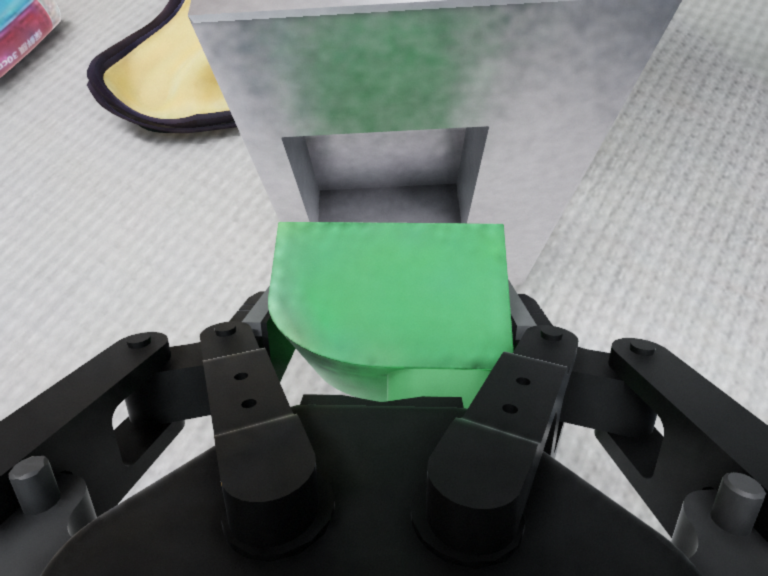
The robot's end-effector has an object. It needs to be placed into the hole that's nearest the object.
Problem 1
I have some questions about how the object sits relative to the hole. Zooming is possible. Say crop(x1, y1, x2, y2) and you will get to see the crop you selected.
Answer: crop(170, 60, 640, 530)
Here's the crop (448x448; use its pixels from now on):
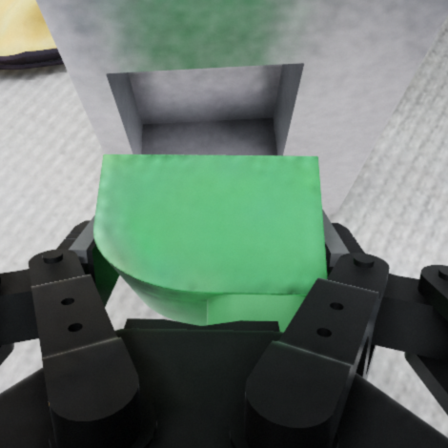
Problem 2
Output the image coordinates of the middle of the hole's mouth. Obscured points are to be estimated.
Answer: (207, 129)
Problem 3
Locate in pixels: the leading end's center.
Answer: (211, 199)
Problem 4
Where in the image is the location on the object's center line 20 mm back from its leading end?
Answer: (210, 253)
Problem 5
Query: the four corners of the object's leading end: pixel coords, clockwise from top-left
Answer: (102, 153), (318, 155), (286, 231), (140, 228)
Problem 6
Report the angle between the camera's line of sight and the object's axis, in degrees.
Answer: 66 degrees
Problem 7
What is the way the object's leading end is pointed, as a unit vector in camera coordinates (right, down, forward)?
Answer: [0.03, -0.93, 0.37]
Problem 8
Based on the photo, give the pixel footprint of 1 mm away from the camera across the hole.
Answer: 1.6
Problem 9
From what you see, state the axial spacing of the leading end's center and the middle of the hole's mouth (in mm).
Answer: 29.7 mm
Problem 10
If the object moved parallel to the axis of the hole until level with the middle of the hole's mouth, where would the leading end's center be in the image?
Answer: (208, 131)
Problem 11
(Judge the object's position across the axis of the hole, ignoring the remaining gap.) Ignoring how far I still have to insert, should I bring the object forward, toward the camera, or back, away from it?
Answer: I should bring it forward.
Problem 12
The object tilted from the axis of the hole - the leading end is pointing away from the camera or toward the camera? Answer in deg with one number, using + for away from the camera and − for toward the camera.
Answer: -3
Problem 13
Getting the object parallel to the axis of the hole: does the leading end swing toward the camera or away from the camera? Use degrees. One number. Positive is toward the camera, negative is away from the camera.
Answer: -3
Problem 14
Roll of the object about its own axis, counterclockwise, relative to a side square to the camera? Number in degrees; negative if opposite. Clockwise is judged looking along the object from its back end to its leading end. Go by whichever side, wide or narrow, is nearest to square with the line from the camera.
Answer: 2
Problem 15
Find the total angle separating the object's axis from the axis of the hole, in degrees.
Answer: 5 degrees
